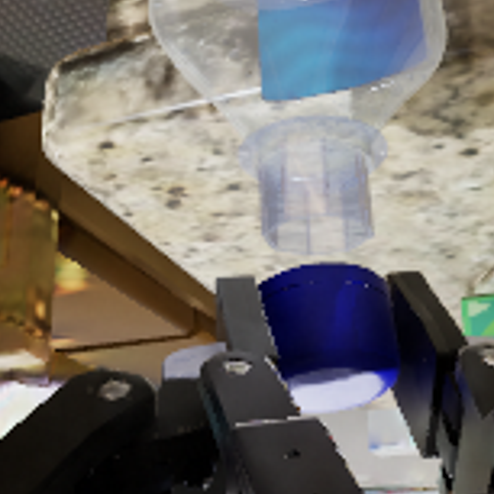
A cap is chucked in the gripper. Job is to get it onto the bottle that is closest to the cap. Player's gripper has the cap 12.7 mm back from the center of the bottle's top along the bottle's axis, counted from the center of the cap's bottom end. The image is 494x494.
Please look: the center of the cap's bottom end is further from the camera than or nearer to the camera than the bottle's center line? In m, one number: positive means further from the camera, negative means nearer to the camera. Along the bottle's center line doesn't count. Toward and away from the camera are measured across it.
0.0028
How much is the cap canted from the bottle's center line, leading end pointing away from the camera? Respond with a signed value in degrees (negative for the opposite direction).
10.6
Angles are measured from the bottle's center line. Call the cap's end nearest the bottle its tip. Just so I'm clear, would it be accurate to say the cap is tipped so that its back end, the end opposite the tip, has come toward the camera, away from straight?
Yes
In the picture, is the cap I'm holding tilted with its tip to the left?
Yes
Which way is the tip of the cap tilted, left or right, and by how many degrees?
Left, 3.0 degrees
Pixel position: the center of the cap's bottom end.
(318, 298)
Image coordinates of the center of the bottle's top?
(318, 235)
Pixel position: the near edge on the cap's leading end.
(315, 262)
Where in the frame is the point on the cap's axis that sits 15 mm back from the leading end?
(325, 365)
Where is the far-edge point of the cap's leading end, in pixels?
(321, 329)
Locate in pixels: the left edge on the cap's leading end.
(248, 305)
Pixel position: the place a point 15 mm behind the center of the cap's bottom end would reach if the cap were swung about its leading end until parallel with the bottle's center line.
(322, 369)
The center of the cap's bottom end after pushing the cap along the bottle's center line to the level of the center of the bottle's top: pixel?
(315, 241)
